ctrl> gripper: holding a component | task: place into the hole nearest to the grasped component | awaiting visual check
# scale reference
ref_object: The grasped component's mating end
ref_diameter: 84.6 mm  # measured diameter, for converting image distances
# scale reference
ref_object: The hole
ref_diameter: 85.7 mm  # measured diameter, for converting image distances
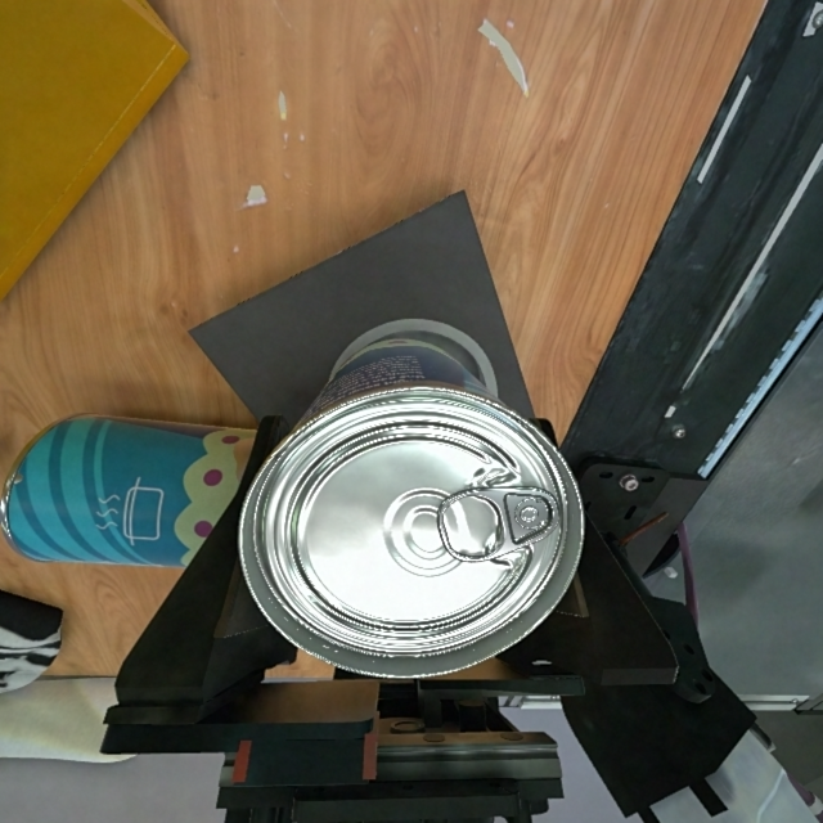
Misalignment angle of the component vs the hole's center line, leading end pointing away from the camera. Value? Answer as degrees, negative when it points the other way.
11
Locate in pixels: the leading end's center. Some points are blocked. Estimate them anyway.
[401, 414]
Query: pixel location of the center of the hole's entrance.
[413, 404]
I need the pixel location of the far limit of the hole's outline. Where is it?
[418, 464]
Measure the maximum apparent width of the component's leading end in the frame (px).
150
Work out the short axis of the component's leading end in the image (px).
143
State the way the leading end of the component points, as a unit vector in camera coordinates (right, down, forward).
[-0.06, -0.30, 0.95]
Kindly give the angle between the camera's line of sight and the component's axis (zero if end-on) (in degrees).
18
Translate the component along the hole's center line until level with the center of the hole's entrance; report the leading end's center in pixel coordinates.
[401, 407]
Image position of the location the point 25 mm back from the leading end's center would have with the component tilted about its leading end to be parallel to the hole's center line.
[403, 439]
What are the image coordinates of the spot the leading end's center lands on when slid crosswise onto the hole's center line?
[414, 411]
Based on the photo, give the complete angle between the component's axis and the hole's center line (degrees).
11
